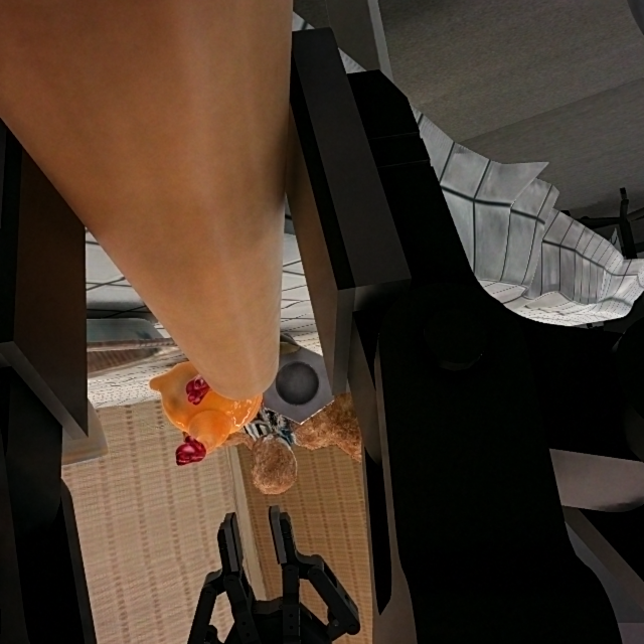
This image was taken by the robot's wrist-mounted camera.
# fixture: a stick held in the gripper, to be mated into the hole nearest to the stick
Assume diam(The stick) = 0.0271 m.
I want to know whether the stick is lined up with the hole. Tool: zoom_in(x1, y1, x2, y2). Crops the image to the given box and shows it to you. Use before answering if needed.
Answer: zoom_in(150, 240, 400, 490)
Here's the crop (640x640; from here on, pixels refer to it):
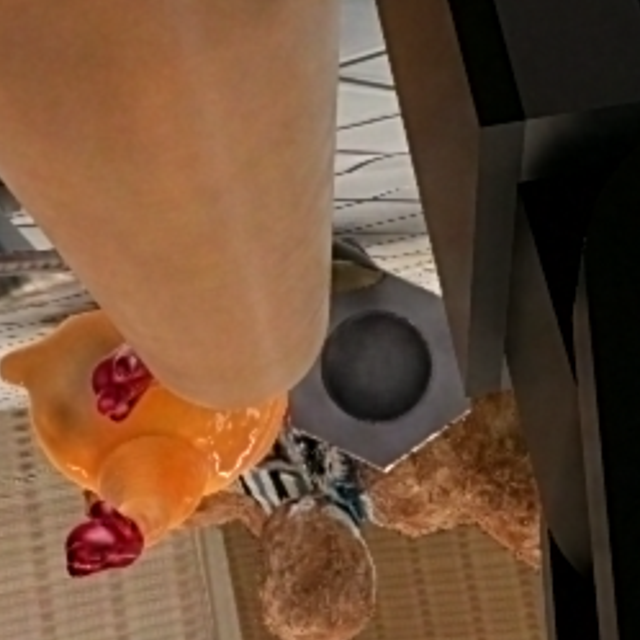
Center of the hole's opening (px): [375, 365]
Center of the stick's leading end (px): [230, 312]
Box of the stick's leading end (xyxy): [132, 216, 328, 410]
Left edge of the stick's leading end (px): [132, 311]
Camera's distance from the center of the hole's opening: 48.6 cm
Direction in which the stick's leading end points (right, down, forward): [-0.07, 0.21, 0.98]
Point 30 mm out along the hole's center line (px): [369, 363]
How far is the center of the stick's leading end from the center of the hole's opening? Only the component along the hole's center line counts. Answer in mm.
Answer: Can't tell exactly from nearly end-on: probably 231 to 281 mm. A side view would settle it.
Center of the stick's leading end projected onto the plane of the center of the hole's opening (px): [352, 354]
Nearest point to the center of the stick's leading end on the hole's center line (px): [277, 334]
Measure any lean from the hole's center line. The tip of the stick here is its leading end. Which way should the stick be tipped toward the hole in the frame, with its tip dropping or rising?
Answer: rising
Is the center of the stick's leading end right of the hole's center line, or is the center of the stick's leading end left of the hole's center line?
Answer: Left
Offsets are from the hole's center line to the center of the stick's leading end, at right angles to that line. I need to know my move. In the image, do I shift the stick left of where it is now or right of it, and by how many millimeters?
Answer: Right of it, 6.5 mm
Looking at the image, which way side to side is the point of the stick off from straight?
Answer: Left
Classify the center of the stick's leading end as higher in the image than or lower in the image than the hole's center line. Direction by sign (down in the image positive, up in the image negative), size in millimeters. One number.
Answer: -2.9
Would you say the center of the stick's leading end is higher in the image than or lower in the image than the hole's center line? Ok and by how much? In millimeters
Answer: 2.9 mm higher
